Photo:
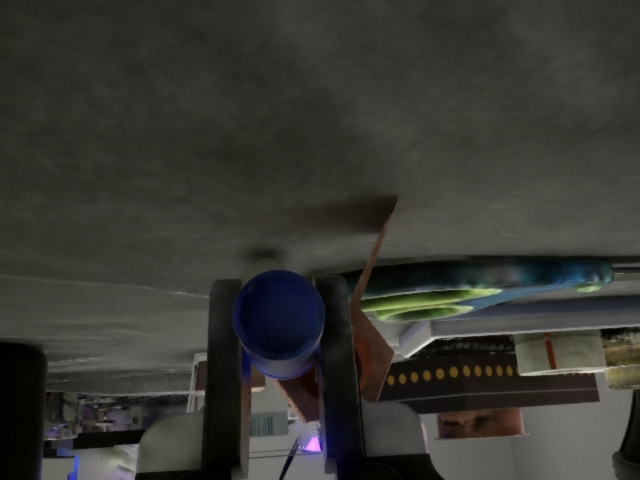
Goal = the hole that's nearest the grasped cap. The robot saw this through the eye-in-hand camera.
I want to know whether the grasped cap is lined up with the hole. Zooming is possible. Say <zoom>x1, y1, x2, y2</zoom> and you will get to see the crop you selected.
<zoom>70, 120, 400, 450</zoom>
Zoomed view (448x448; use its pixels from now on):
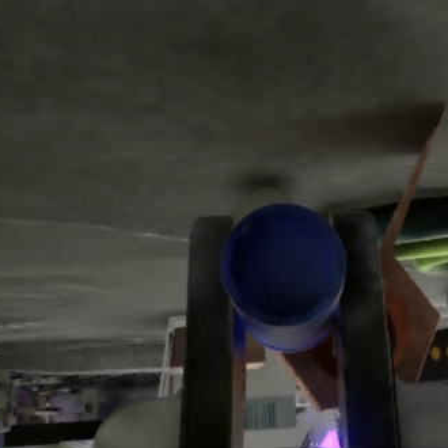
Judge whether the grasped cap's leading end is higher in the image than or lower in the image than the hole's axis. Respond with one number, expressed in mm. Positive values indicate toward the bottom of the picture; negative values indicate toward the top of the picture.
-4.6
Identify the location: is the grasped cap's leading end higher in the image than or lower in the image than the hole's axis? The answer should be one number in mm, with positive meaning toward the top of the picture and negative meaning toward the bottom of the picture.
4.6
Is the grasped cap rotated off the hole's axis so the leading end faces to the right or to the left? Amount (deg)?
1° right
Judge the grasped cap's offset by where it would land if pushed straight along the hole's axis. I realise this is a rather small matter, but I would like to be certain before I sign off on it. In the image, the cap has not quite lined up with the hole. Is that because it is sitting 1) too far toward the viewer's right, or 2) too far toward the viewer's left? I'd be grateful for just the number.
2
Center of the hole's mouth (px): (356, 326)
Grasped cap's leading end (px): (289, 298)
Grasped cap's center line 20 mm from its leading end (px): (287, 280)
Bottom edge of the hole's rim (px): (356, 383)
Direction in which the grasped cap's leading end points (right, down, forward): [-0.04, 0.31, 0.95]
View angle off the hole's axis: 7°
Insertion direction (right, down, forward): [-0.06, 0.30, 0.95]
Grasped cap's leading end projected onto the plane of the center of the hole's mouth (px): (289, 301)
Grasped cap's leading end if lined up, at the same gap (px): (357, 325)
